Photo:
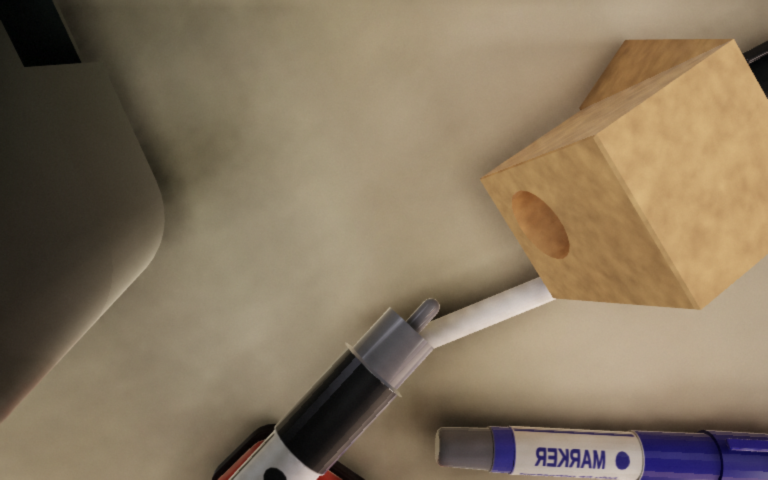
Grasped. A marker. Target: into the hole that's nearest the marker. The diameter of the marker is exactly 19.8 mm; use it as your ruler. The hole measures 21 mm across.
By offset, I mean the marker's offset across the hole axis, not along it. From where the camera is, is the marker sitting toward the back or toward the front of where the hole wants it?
back
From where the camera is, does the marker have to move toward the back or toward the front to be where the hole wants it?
front
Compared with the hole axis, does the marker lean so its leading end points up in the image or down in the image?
up
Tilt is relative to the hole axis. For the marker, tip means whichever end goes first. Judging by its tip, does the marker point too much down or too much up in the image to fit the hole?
up
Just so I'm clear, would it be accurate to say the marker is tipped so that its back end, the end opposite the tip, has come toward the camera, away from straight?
No
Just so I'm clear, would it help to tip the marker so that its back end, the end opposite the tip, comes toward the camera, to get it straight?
Yes
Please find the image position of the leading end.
[437, 300]
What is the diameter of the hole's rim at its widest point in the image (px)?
82 px
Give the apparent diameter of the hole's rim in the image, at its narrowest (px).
36 px
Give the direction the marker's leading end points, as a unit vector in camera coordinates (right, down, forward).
[0.68, -0.73, 0.08]
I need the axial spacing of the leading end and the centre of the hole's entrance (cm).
3.23 cm
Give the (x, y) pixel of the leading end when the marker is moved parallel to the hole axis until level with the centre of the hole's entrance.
[531, 232]
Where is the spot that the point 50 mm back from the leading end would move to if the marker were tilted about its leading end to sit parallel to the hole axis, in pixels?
[272, 419]
